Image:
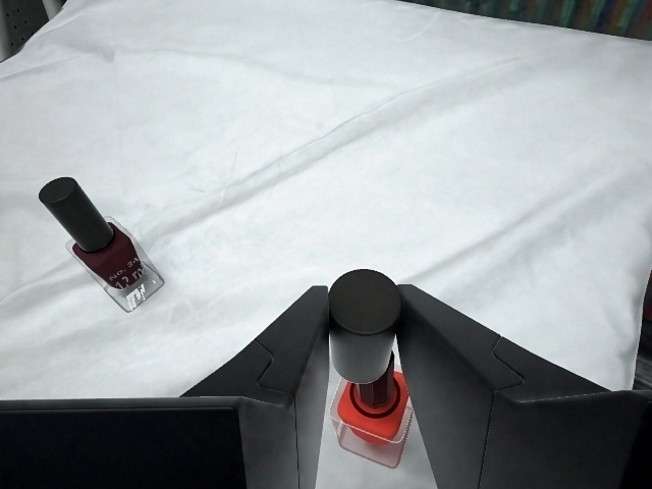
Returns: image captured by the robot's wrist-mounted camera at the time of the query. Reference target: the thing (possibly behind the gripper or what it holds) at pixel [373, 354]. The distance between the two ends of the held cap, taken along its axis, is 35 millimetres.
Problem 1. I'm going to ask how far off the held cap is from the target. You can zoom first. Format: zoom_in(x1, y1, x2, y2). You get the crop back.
zoom_in(260, 240, 470, 450)
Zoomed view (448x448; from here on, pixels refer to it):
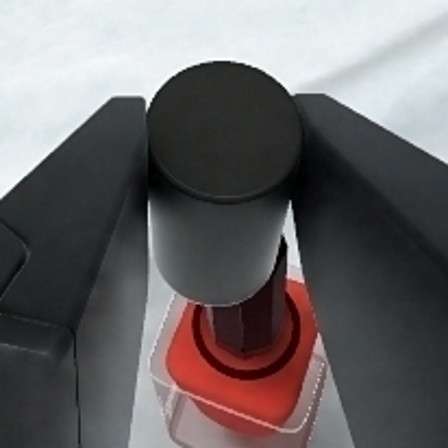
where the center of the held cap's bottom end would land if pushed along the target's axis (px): x=215, y=264
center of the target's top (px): x=242, y=243

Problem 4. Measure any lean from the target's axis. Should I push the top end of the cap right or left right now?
Left

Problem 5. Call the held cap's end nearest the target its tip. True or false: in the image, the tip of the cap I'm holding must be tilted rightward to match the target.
True

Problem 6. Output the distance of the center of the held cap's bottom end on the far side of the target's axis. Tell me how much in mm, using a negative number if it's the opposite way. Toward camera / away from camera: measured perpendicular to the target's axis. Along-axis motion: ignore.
-2.9

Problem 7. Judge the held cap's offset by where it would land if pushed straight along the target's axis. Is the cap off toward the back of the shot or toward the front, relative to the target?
Toward the front
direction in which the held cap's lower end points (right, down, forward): [0.04, 0.57, 0.82]
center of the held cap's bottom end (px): x=214, y=245
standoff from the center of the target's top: 6.2 mm
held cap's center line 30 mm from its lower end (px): x=222, y=146

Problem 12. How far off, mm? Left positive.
4.0 mm

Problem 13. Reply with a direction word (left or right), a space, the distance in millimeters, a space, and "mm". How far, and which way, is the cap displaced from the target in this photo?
left 4.0 mm

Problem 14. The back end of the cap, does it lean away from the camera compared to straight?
No

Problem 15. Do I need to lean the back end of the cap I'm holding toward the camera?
No.
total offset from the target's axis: 4.9 mm
